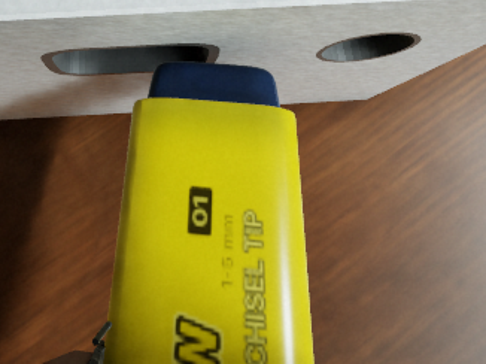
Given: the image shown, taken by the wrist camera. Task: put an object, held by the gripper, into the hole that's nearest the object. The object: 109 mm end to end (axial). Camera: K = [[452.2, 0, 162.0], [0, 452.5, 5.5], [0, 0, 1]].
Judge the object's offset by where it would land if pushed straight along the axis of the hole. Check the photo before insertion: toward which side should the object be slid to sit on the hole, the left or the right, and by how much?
The left, 13 mm
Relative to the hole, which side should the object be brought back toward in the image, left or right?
Left
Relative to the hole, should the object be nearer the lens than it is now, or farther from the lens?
Farther
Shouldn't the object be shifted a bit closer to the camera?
No
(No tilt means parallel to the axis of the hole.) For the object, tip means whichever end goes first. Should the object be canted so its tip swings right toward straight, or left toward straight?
Left
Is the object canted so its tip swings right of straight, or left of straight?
Right
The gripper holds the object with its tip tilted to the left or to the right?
The tip is tilted to the right.
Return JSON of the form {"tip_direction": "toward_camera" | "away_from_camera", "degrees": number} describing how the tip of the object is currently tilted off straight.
{"tip_direction": "away_from_camera", "degrees": 9}
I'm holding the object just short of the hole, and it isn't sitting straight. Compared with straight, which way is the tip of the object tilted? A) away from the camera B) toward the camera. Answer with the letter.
A
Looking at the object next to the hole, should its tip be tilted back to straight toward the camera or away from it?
Its tip should be tilted back toward the camera.
